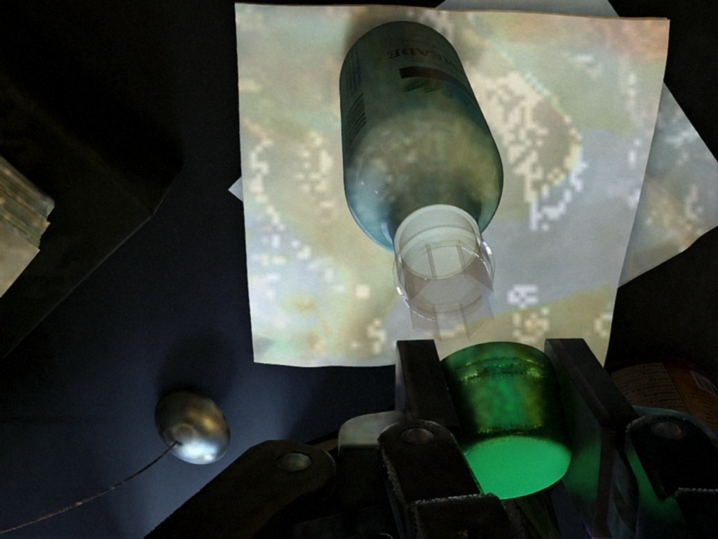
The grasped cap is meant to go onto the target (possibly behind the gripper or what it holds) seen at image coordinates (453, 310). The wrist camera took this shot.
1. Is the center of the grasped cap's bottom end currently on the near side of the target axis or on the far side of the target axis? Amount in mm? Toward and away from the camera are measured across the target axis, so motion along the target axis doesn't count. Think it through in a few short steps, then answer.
Leading end at (489, 379), target at (453, 310)
Gap along the axis ≈ 34.3 mm
Pushed straight on, it lands at (465, 283)
Its miss has a component of 23.9 px to the near side
Scale that way ≈ 3.56 px/mm
Offset = 23.9 / 3.56 = 6.7 mm
Final answer: near side, 6.7 mm
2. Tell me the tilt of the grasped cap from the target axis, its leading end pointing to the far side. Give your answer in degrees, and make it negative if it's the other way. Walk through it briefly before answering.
If it were straight, the grasped cap would be seen about 41° from end-on
It's seen about 56° from end-on
Its tail end leans 56 - 41 = 15° to the far side, so its leading end points to the near side
Final answer: -15
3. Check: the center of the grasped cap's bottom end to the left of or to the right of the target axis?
right
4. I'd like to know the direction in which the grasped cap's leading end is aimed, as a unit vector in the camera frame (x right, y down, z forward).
[-0.06, -0.74, 0.67]
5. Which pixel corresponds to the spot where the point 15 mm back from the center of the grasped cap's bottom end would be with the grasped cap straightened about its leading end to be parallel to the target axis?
(503, 432)
